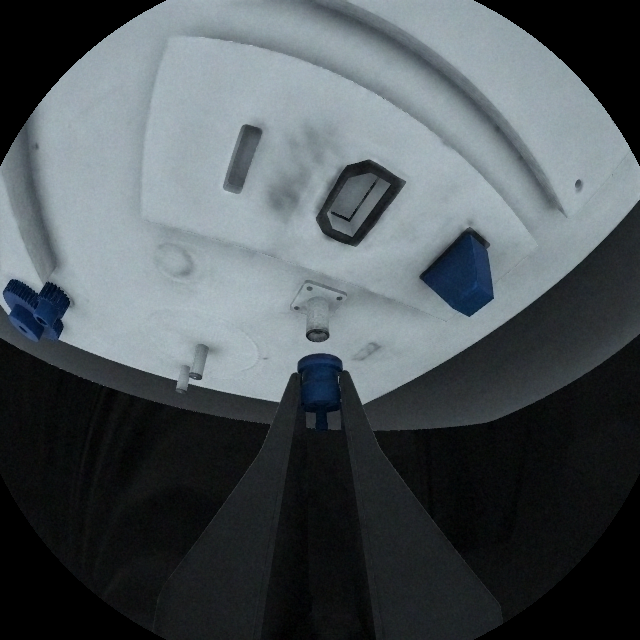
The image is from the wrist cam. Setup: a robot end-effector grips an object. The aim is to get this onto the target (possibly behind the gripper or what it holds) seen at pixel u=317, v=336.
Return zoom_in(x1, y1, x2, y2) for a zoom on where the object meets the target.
zoom_in(250, 290, 420, 460)
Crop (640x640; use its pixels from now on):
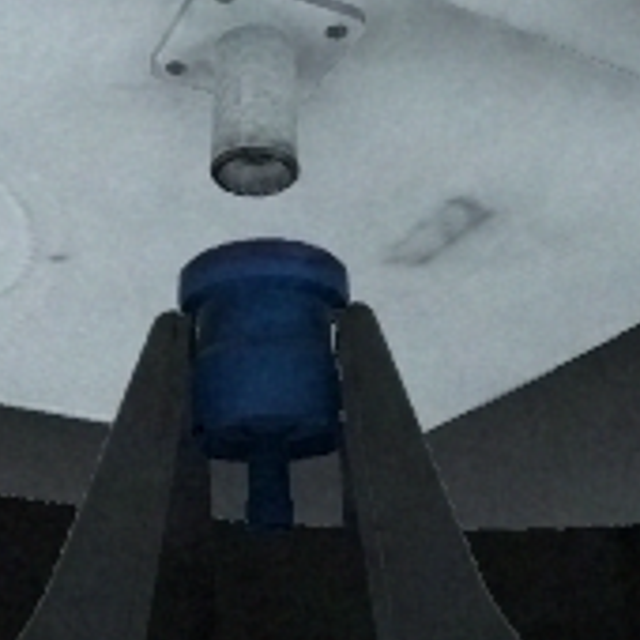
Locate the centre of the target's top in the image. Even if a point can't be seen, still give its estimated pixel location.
(255, 176)
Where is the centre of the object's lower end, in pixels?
(263, 275)
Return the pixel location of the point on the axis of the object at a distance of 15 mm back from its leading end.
(267, 445)
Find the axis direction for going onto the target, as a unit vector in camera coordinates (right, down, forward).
[-0.01, -0.81, 0.59]
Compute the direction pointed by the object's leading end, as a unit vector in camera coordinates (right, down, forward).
[-0.02, -0.81, 0.59]
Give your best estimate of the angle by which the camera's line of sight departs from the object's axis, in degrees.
64
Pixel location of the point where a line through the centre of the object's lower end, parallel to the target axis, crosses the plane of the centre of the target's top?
(262, 166)
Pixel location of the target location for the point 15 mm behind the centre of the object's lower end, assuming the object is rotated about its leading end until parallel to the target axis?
(264, 445)
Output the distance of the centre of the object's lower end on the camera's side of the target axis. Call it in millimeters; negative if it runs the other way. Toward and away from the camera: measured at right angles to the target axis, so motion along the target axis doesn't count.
1.7
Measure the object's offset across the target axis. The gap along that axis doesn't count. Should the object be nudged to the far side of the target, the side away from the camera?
Yes
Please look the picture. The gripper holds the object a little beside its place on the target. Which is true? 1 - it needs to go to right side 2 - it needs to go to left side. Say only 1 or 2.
2
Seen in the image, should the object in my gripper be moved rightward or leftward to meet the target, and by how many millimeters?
Leftward, 0.7 mm
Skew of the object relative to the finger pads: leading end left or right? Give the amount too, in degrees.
0°
